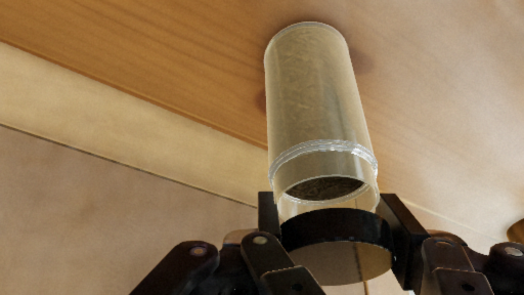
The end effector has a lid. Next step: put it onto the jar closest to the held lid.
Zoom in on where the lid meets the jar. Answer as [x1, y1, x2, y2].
[260, 115, 440, 295]
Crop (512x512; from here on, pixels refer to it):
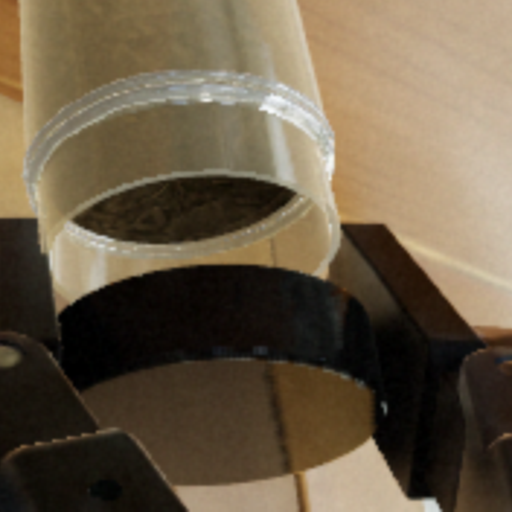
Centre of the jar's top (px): (189, 254)
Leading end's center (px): (202, 343)
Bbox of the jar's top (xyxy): [40, 169, 341, 322]
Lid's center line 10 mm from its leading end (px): (211, 412)
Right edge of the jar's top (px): (342, 235)
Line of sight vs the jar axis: 60.4°
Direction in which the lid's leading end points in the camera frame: [0.00, -0.79, 0.62]
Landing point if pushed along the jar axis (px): (195, 292)
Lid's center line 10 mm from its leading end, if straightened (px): (212, 412)
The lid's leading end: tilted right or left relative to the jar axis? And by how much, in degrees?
1.3° right
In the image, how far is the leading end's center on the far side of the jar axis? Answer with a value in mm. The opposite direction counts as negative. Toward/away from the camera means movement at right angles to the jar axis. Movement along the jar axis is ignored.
11.2
